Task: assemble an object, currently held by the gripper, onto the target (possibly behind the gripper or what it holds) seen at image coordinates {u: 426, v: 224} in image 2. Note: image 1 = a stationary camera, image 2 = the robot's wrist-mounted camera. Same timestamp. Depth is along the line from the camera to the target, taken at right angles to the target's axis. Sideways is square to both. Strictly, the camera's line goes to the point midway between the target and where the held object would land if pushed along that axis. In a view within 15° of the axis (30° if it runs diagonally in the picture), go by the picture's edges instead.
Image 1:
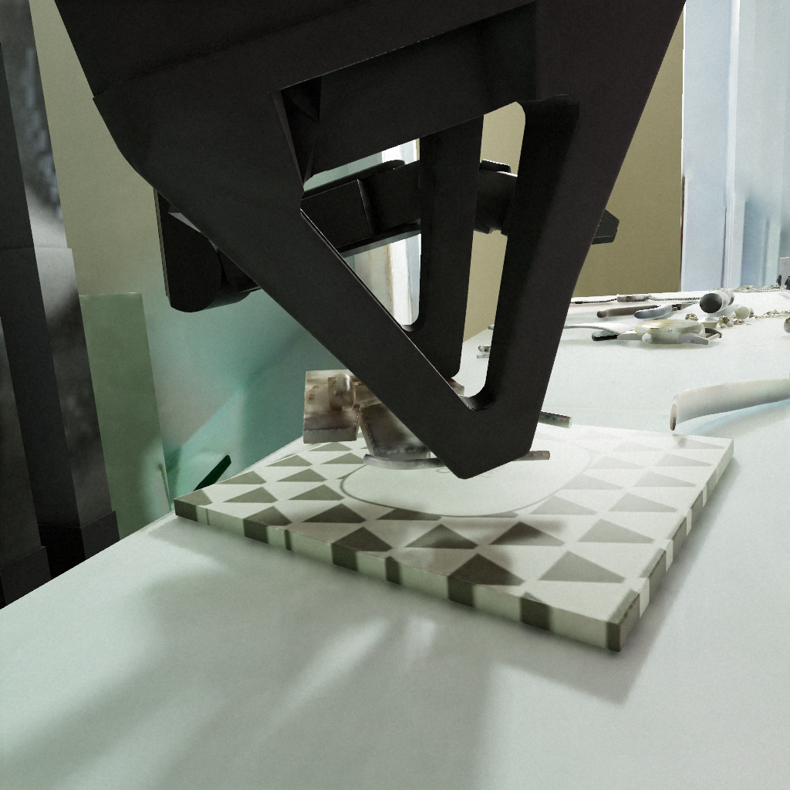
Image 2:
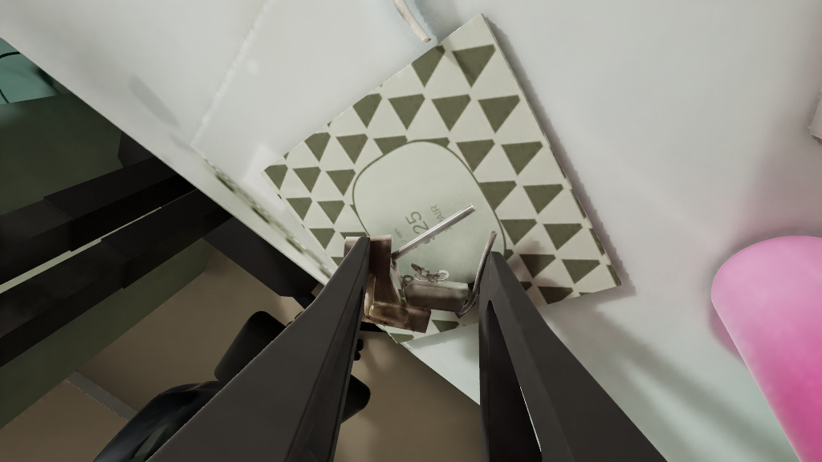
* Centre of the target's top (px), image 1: [470, 466]
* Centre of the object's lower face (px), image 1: [410, 417]
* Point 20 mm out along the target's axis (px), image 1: [466, 380]
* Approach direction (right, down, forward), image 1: [0.06, 0.98, 0.18]
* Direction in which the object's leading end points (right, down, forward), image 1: [-0.02, 0.92, 0.40]
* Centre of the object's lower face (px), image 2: [412, 274]
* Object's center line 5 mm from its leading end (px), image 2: [411, 284]
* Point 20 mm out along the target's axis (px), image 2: [411, 255]
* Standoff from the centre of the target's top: 12.9 mm
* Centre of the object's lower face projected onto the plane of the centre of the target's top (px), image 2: [421, 254]
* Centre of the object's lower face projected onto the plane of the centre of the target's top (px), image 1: [414, 474]
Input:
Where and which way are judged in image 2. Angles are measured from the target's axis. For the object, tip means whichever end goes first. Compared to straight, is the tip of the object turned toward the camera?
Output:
No
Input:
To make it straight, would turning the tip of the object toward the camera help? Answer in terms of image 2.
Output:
Yes
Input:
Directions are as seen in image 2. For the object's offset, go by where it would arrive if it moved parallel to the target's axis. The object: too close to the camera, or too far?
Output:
Too far
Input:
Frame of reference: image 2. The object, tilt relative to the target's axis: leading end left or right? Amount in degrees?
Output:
13 degrees left
